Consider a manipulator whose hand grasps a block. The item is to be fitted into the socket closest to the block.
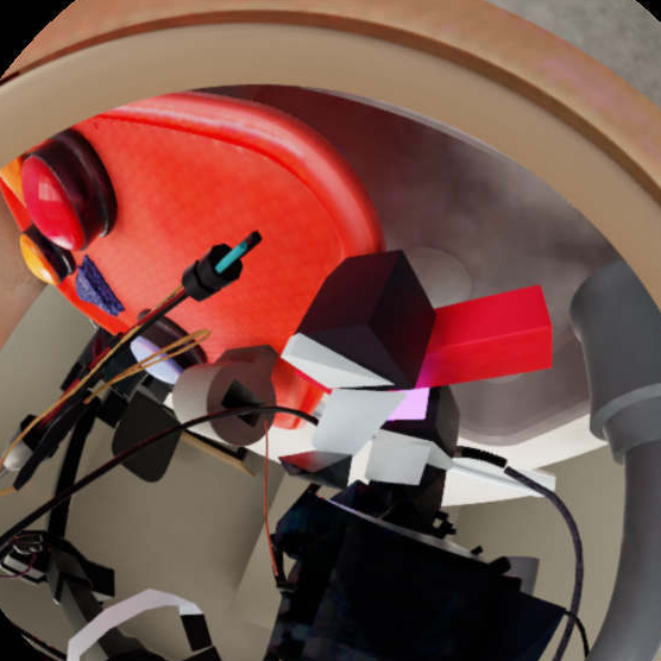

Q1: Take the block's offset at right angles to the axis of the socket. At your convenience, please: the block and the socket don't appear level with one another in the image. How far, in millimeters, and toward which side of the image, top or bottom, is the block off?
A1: Toward the top, 17.0 mm
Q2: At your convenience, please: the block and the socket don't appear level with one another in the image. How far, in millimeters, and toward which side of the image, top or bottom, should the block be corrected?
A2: Toward the bottom, 17.0 mm
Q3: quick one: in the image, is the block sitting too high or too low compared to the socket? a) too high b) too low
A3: a
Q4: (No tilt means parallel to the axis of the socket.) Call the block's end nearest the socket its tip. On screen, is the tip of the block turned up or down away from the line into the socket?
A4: down
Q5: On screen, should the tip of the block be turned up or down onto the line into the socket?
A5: up
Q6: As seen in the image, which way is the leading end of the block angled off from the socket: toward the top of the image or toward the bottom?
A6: bottom
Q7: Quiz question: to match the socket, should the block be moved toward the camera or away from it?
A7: Away from it
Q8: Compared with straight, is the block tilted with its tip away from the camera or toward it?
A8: It's tilted with its tip toward the camera.
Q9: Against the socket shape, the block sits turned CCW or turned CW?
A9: CCW
